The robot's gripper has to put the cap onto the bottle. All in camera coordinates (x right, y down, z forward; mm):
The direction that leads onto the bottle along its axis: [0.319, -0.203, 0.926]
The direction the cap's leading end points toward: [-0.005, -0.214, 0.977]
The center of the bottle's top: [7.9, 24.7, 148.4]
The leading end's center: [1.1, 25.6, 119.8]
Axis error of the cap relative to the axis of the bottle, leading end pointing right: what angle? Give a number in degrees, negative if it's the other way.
-18.9

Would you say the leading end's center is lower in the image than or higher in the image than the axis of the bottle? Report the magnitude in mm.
higher, 5 mm

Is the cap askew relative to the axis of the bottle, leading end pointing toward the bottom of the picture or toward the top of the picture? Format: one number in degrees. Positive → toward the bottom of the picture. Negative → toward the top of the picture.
0.0

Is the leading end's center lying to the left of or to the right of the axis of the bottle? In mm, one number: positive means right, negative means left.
+3
